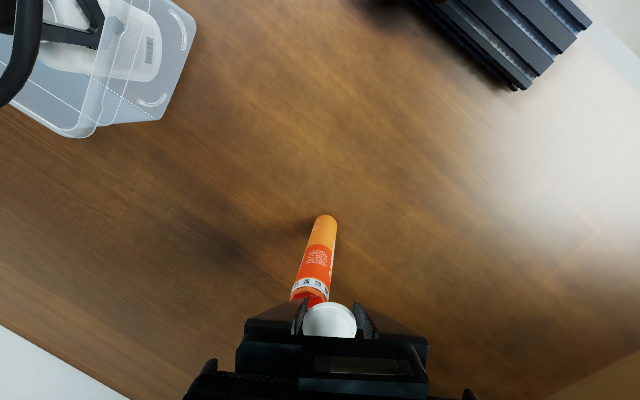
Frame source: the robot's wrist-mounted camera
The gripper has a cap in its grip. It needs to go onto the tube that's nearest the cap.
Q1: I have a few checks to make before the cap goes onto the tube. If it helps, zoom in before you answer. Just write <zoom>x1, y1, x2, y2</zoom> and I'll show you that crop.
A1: <zoom>270, 250, 410, 390</zoom>
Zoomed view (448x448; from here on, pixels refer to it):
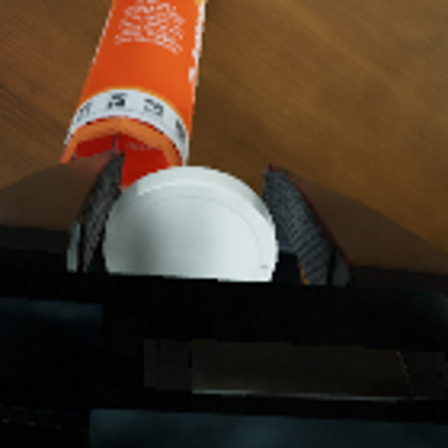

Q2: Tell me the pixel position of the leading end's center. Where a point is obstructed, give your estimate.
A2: (189, 235)

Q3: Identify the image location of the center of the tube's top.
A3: (120, 180)

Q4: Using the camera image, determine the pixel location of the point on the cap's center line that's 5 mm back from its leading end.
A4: (189, 255)

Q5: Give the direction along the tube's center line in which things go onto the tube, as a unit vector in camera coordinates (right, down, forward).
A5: [0.12, -0.33, 0.94]

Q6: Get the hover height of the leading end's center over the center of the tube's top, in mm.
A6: 11.5 mm

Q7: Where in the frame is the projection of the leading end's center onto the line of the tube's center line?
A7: (110, 221)

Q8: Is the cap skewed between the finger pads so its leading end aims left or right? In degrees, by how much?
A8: Hard to tell from this view: probably between 18.0° left and 12.0° right. A closer look or another angle would help.
